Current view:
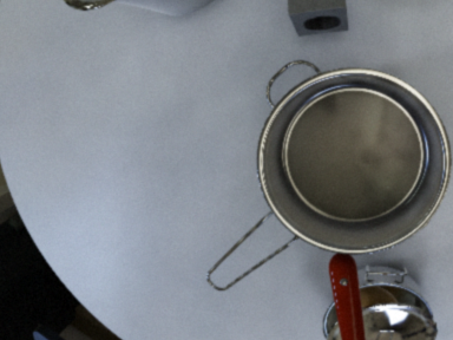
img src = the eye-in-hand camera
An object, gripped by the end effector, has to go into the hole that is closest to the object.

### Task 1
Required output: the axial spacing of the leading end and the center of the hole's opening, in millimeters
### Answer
143.0
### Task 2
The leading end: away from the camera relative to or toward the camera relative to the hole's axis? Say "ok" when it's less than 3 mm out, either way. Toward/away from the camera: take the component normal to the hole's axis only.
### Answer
Away
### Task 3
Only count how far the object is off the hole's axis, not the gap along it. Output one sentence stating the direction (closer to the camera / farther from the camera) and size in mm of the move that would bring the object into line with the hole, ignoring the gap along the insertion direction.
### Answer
Move it 13.1 mm closer to the camera.
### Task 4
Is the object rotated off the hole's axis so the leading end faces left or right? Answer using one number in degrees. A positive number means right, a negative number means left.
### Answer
-3.7
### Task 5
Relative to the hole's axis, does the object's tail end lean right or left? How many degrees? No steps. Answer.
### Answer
3.7 degrees right
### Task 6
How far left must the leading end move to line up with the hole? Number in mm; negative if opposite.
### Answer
-0.9
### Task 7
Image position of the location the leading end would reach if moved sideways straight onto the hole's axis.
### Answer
[342, 256]
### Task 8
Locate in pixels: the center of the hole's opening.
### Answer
[322, 23]
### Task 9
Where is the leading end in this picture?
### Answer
[340, 252]
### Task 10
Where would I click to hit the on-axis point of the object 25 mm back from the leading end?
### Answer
[346, 291]
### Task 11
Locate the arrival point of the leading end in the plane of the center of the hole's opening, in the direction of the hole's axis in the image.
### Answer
[321, 33]
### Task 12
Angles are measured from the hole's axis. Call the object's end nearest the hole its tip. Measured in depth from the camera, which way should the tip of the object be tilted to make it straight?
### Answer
Toward the camera
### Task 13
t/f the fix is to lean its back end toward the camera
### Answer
false
